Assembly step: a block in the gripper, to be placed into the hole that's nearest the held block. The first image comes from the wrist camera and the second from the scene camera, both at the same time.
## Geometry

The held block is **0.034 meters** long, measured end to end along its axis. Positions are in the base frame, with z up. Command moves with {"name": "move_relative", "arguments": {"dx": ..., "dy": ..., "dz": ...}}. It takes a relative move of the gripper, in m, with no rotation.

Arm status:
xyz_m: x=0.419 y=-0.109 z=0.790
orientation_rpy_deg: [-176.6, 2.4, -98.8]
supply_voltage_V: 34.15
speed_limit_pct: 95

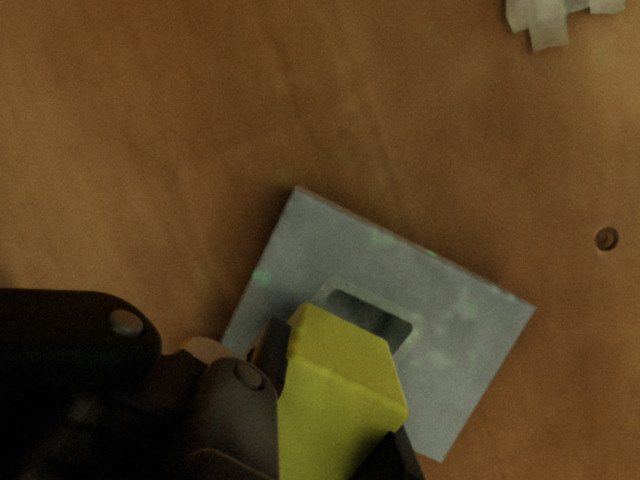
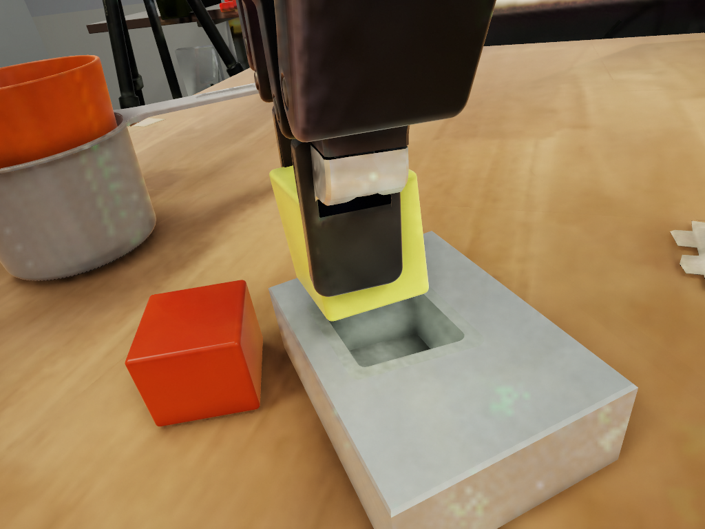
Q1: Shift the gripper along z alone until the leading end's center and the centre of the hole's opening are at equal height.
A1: {"name": "move_relative", "arguments": {"dx": 0.000, "dy": 0.000, "dz": -0.009}}
